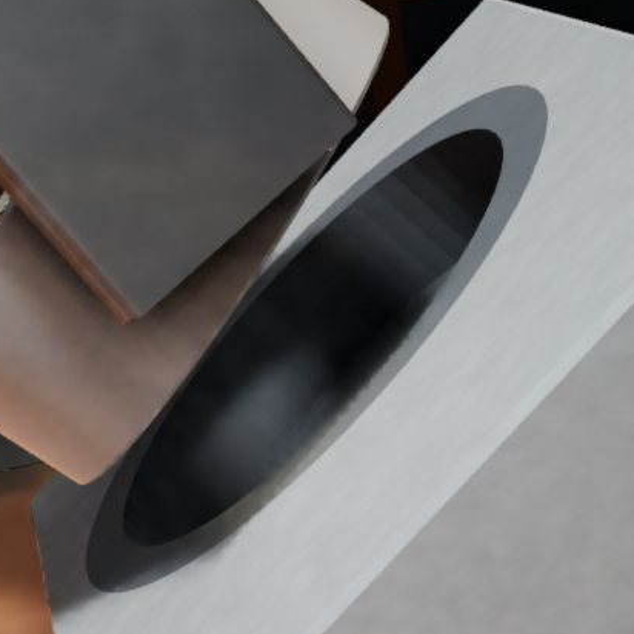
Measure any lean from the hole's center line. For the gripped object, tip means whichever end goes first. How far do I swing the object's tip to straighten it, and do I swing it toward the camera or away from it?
6°, away from the camera

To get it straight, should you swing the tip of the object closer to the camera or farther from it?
farther

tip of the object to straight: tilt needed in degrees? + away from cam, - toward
+6°

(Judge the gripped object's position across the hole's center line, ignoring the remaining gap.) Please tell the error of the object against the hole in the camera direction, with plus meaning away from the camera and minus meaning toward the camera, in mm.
-7 mm

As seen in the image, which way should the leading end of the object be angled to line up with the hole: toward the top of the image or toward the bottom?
bottom

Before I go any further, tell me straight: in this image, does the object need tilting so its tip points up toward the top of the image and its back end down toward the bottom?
No
